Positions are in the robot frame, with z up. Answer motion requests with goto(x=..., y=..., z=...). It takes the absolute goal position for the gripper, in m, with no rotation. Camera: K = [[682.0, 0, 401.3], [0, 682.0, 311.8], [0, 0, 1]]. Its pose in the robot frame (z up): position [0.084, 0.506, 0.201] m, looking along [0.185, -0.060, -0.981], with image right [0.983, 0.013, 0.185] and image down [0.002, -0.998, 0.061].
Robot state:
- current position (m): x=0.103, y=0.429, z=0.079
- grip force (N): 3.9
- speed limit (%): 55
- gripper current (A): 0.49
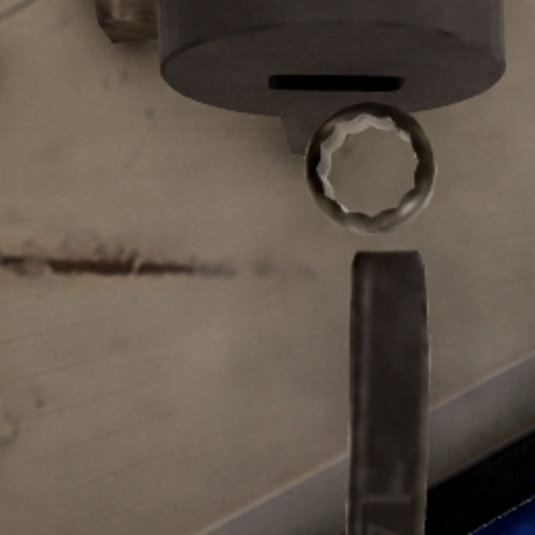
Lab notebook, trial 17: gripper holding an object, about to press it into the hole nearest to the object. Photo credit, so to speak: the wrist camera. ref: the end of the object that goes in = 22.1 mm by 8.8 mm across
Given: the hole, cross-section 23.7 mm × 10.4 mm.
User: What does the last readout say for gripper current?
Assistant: 0.49 A
